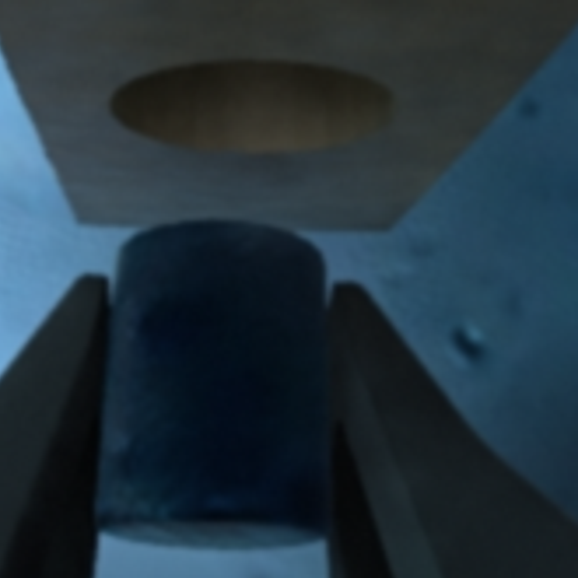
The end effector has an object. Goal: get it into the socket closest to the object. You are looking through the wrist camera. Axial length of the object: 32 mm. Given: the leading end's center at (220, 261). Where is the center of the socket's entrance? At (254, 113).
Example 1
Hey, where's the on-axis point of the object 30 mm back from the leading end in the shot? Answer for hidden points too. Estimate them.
(213, 522)

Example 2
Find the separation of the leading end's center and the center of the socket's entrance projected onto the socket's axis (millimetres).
11.5 mm

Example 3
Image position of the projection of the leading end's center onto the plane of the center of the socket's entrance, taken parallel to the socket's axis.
(222, 165)

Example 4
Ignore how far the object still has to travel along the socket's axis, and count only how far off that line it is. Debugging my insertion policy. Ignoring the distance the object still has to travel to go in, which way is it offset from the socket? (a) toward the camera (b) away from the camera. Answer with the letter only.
b

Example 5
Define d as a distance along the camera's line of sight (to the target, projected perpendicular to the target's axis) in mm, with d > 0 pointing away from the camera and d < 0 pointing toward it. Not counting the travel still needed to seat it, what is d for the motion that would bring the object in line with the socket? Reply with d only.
-19.6

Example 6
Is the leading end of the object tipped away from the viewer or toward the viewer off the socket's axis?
Away

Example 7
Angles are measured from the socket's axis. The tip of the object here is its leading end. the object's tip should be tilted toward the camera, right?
yes

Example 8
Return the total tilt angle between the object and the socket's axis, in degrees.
13 degrees
